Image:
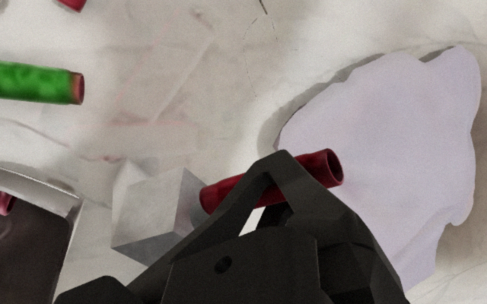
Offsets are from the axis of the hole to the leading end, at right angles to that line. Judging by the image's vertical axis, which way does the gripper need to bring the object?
Down
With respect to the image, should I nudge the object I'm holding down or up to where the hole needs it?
down
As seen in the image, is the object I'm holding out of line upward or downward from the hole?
upward
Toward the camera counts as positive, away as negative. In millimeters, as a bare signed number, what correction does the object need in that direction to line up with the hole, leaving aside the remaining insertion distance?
2
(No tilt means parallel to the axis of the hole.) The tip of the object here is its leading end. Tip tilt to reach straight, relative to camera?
6° toward the camera.
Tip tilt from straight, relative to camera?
6° away from the camera.
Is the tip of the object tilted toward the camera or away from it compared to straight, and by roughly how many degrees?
Away from the camera, 6°
